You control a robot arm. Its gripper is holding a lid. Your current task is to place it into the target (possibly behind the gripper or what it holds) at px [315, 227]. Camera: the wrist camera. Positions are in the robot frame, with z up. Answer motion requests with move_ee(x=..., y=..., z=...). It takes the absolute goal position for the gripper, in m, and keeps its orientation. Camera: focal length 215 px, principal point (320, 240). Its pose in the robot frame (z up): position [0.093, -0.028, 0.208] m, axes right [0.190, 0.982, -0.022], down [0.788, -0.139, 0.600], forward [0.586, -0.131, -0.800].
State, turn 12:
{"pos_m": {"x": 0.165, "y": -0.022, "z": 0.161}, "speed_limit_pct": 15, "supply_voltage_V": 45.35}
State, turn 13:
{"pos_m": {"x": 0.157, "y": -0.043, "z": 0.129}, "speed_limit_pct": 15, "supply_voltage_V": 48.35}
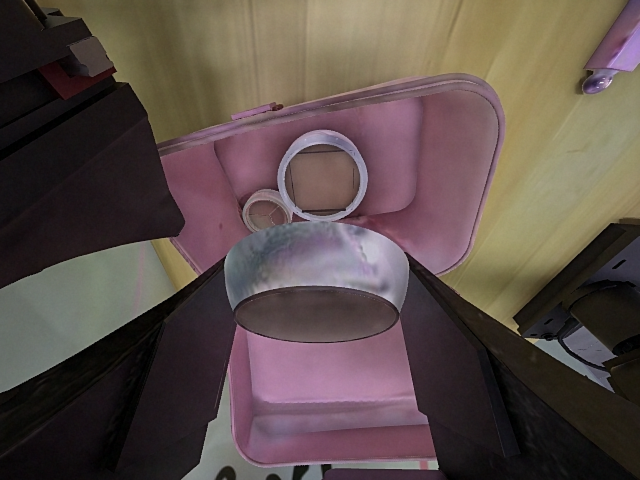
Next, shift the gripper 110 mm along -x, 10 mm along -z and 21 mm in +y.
move_ee(x=0.047, y=-0.022, z=0.119)
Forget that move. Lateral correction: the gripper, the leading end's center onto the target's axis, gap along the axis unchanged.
move_ee(x=0.158, y=-0.045, z=0.129)
